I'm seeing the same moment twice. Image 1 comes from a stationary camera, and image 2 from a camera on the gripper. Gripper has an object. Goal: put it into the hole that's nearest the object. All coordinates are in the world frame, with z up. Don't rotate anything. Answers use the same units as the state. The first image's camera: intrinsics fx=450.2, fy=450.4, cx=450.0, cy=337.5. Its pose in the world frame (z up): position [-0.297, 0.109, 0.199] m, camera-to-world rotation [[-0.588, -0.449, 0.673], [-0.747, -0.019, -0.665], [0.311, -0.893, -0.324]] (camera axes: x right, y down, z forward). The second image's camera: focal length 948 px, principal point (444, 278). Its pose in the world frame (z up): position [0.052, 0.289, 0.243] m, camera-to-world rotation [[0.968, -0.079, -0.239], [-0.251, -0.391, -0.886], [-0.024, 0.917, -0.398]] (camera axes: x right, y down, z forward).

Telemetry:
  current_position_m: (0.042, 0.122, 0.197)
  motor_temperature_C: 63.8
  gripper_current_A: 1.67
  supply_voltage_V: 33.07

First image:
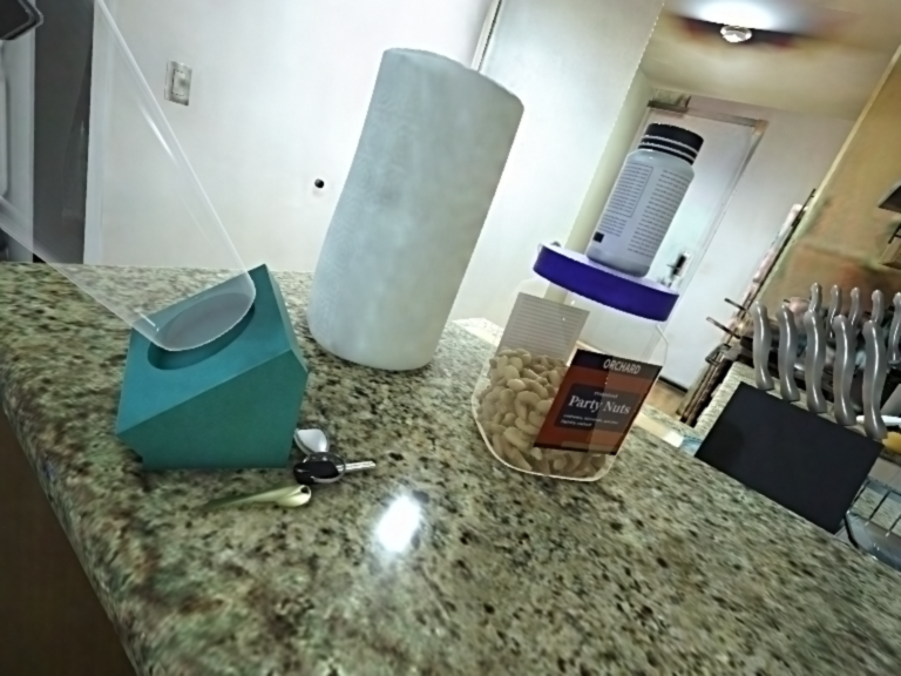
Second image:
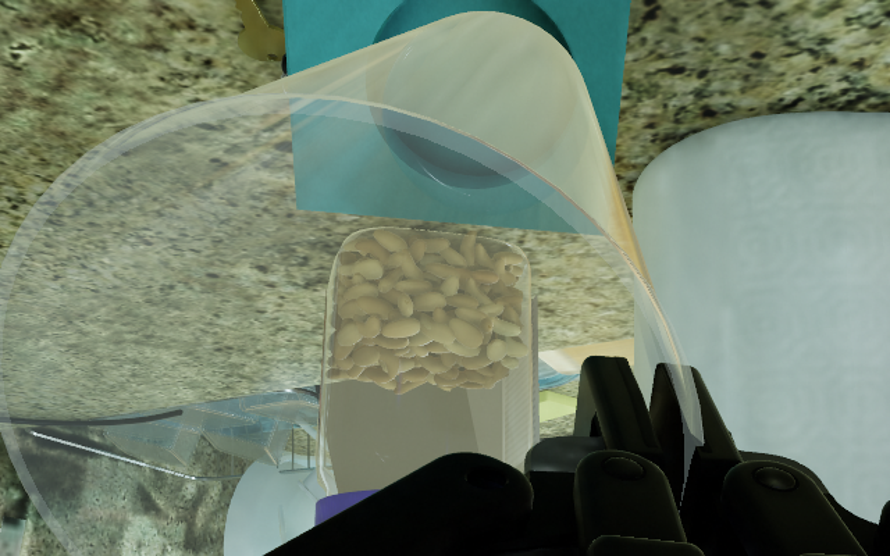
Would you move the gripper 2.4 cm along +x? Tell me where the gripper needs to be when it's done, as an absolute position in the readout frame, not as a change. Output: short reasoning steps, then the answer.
Now at (0.042, 0.122, 0.197)
Move by (0.024, 0.000, 0.000)
x: 0.042 + 0.024 = 0.066
y: 0.122 + 0.000 = 0.122
z: 0.197 + 0.000 = 0.197
Final answer: (0.066, 0.122, 0.197)

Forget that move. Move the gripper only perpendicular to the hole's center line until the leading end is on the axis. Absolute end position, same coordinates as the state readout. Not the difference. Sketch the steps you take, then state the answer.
Now at (0.042, 0.122, 0.197)
Move by (-0.005, 0.006, -0.005)
x: 0.042 - 0.005 = 0.037
y: 0.122 + 0.006 = 0.128
z: 0.197 - 0.005 = 0.192
Final answer: (0.037, 0.128, 0.192)
